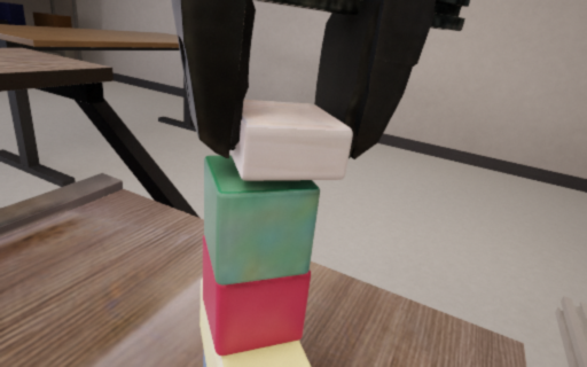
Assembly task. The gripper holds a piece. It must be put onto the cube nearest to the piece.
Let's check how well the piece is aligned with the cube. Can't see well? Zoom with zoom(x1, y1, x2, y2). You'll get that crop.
zoom(90, 10, 370, 290)
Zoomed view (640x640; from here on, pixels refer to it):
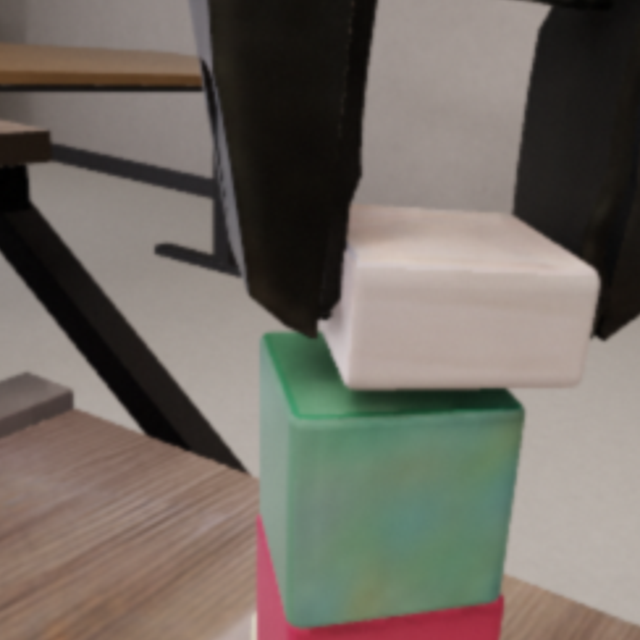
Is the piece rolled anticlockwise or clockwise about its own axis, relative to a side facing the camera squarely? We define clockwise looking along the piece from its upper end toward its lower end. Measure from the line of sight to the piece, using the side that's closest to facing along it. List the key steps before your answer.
Across its lower end, its midline runs from (324, 345) to (536, 347)
Square to the camera, that would run from (324, 333) to (544, 359)
So it's rolled about 18° anticlockwise
Answer: anticlockwise
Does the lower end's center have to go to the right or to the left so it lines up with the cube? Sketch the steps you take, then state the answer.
Lower end at (435, 346), cube at (386, 366)
Gap along the axis ≈ 2.9 mm
Pushed straight on, it lands at (432, 367)
Its miss has a component of 46.6 px to the right
Scale that way ≈ 7.57 px/mm
Offset = 46.6 / 7.57 = 6.2 mm
Answer: left
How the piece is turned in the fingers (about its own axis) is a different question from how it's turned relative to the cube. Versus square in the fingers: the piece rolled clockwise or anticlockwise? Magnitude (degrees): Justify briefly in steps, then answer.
Across its lower end, its midline runs from (324, 345) to (536, 347)
Square in the fingers, that would run from (325, 346) to (535, 346)
So it's rolled about 1° clockwise
Answer: 1 deg clockwise
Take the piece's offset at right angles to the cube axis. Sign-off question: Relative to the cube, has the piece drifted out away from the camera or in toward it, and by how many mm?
Out away from the camera, 1.4 mm
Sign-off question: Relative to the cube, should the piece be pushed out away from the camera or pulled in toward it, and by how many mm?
In toward the camera, 1.4 mm
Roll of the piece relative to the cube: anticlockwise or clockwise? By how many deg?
2 deg clockwise
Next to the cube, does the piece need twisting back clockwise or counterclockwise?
counterclockwise
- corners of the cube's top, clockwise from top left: (256, 328), (454, 327), (534, 409), (291, 420)
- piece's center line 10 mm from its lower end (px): (443, 273)
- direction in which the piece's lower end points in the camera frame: [-0.12, 0.91, 0.39]
